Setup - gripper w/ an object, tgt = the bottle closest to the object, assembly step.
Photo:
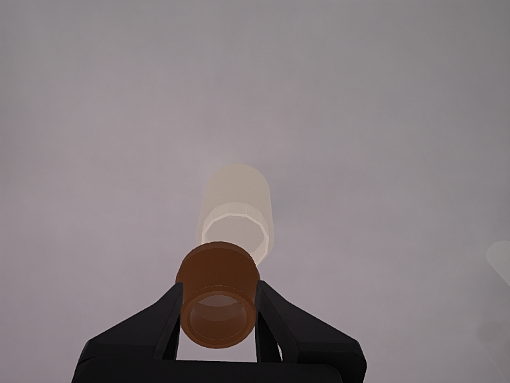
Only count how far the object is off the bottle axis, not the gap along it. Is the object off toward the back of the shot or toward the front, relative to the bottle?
Toward the back
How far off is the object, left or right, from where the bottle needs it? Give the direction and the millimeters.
6.9 mm left
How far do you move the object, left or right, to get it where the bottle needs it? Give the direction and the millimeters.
6.9 mm right
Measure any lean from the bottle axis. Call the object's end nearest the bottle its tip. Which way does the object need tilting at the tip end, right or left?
Right
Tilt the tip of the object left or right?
Right
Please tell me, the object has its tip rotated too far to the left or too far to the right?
Too far to the left.
